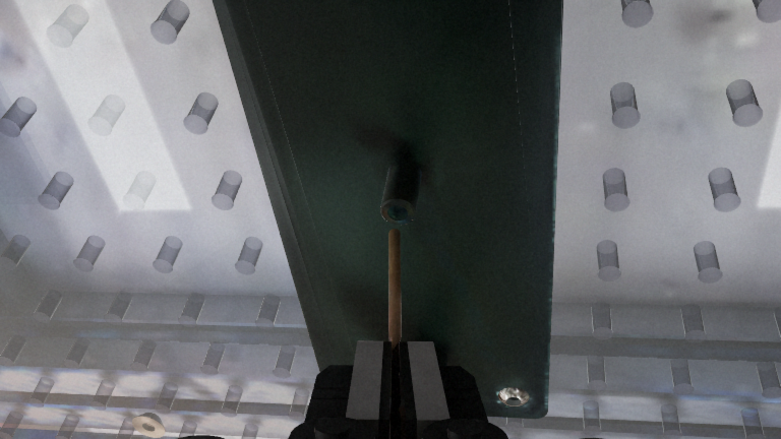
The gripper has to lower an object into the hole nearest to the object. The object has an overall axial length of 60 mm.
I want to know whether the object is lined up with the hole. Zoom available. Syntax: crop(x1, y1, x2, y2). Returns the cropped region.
crop(300, 170, 470, 340)
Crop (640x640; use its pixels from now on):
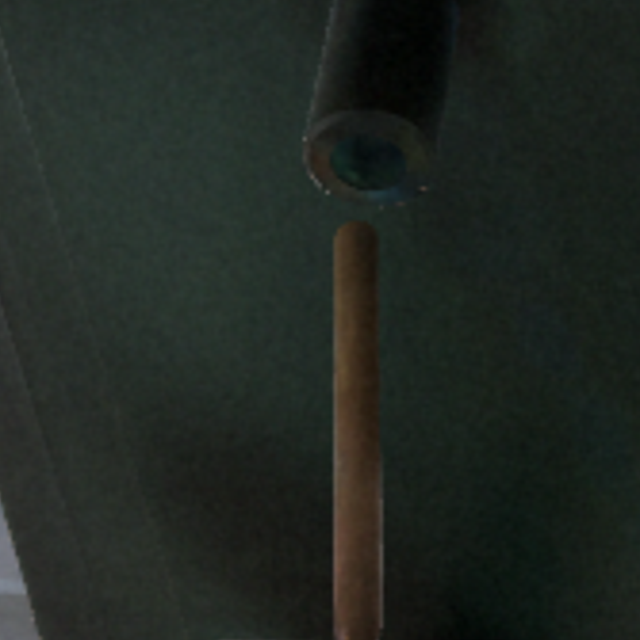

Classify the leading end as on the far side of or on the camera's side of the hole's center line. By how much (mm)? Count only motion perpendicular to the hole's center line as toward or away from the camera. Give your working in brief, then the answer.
Leading end at (356, 233), hole at (368, 163)
Gap along the axis ≈ 6.1 mm
Pushed straight in, it lands at (369, 162)
Its miss has a component of 1.6 px towards the camera
Scale that way ≈ 12.2 px/mm
Offset = 1.6 / 12.2 = 0.1 mm
Answer: camera's side, 0.1 mm

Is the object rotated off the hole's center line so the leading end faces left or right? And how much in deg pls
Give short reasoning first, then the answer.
Leading end at (356, 233)
20 mm back along its center line: (357, 509)
If it were straight, that would be at (309, 494)
The difference has a component of 50.1 px right
At about 18.91 px/mm, that's 50.1 / 18.91 = 2.6 mm
Its rear end leans asin(2.6 / 20) = 7° that way, so its leading end points left
Answer: left, 7°
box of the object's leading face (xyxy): [335, 218, 378, 247]
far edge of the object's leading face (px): (354, 247)
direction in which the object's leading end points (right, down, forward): [0.00, -0.73, 0.69]
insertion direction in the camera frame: [0.13, -0.68, 0.72]
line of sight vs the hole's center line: 44°
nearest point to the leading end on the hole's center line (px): (355, 234)
